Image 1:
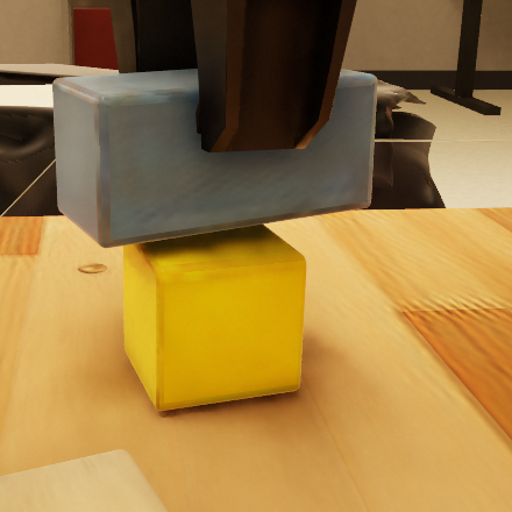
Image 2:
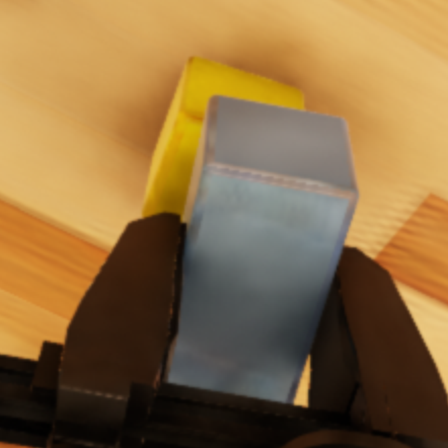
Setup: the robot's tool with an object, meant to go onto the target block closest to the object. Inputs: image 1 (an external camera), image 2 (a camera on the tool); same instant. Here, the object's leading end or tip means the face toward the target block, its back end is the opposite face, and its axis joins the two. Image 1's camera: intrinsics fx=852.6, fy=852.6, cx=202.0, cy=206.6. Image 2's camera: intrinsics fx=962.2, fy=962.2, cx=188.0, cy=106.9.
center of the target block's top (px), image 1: (210,239)
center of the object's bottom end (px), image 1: (215,210)
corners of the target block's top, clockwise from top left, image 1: (120,224), (255,214), (310,256), (155,270)
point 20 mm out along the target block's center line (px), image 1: (212,142)
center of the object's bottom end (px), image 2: (249,221)
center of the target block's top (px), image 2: (221,189)
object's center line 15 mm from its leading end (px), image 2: (249,263)
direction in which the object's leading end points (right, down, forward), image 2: [0.06, -0.48, 0.88]
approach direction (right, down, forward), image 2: [0.07, -0.49, 0.87]
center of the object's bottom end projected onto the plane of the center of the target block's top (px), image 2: (249,211)
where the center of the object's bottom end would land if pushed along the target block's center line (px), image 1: (214,226)
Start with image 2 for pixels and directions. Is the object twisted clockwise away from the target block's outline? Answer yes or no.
No
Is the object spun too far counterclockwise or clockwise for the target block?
Counterclockwise
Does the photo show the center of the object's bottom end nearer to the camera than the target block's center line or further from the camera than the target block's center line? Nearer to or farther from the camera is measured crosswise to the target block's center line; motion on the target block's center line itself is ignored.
further
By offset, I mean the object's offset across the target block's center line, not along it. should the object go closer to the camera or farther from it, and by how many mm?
closer to the camera, 6 mm
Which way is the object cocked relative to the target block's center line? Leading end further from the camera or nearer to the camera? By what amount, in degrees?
1 degree further
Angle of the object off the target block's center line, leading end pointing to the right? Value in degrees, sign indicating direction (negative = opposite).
-1
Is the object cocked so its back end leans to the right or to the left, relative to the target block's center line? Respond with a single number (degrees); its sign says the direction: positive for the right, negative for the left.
1
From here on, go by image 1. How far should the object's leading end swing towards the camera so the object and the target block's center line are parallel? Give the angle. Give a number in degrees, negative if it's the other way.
0
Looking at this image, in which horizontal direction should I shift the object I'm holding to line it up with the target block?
To the left.
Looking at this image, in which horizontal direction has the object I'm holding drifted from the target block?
To the right.
